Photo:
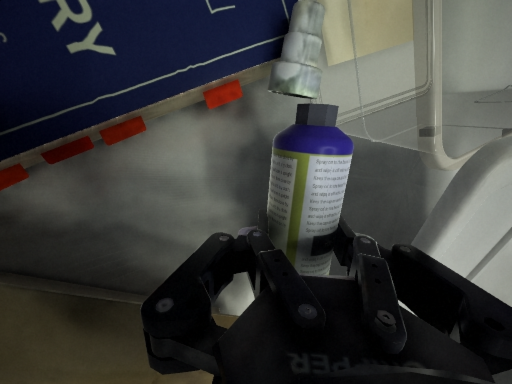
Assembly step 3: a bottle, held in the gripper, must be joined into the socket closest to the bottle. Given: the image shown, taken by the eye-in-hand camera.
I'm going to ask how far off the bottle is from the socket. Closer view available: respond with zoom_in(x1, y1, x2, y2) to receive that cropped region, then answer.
zoom_in(230, 70, 420, 260)
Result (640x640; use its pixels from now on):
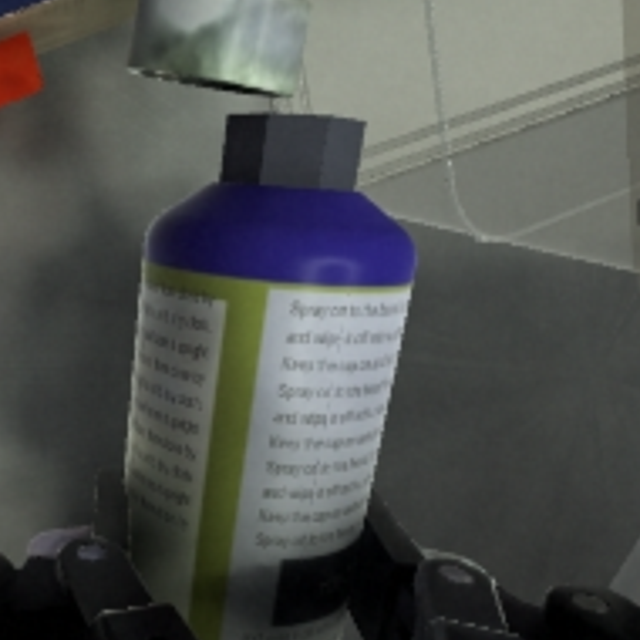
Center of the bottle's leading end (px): (293, 119)
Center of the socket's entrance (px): (208, 83)
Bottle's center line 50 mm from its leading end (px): (256, 383)
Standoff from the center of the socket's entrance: 3.7 mm
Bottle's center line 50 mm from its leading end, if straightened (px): (231, 374)
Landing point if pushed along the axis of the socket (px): (299, 98)
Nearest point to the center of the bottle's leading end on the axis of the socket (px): (204, 105)

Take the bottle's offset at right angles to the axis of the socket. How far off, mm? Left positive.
-16.6 mm

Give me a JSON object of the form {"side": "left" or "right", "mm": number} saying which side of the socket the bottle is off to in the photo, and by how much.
{"side": "right", "mm": 16.6}

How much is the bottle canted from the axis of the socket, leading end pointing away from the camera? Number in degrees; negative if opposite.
4

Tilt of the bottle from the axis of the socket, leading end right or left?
Left
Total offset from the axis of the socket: 16.6 mm
